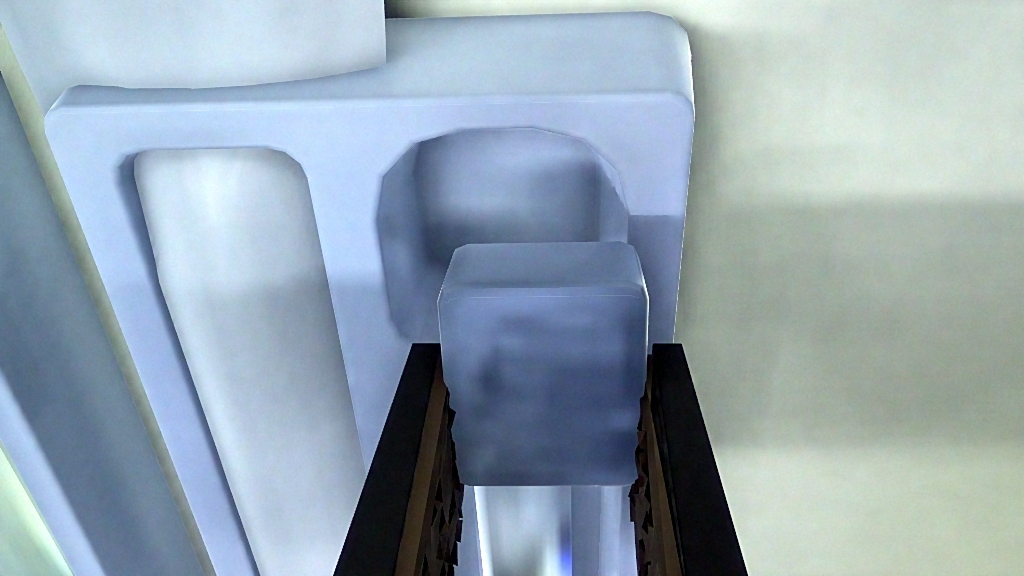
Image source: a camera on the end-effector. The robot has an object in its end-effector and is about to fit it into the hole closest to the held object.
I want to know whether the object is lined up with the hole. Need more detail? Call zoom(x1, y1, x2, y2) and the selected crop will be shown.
zoom(310, 46, 840, 576)
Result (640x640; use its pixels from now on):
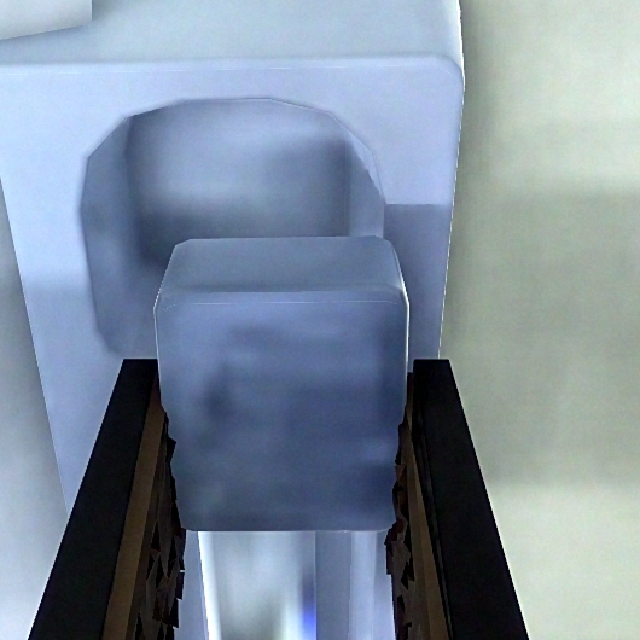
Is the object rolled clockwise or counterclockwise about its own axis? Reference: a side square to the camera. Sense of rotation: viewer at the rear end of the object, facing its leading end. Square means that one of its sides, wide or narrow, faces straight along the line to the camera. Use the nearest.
counterclockwise
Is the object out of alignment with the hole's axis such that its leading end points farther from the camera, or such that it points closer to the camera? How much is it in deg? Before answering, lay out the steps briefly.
Leading end at (285, 350)
10 mm back along its center line: (283, 388)
If it were straight, that would be at (285, 402)
The difference has a component of 12.6 px closer to the camera
At about 6.43 px/mm, that's 12.6 / 6.43 = 2.0 mm
Its rear end leans asin(2.0 / 10) = 12° that way, so its leading end points farther from the camera
Answer: 12° farther
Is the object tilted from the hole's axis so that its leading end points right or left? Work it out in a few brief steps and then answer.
Leading end at (285, 350)
10 mm back along its center line: (283, 388)
If it were straight, that would be at (285, 402)
The difference has a component of 2.4 px left
At about 8.42 px/mm, that's 2.4 / 8.42 = 0.3 mm
Its rear end leans asin(0.3 / 10) = 2° that way, so its leading end points right
Answer: right
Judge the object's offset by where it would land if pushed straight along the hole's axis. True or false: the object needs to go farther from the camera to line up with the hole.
False
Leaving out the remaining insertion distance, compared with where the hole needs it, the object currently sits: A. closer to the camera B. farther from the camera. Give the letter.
B
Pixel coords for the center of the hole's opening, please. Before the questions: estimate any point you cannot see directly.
(234, 261)
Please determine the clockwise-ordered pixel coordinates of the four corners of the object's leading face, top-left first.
(170, 235), (396, 231), (390, 455), (186, 456)
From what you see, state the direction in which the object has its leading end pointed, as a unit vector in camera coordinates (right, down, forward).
[0.05, -0.39, 0.92]
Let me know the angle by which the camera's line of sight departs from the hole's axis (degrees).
33
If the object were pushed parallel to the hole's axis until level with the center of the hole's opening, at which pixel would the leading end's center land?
(285, 323)
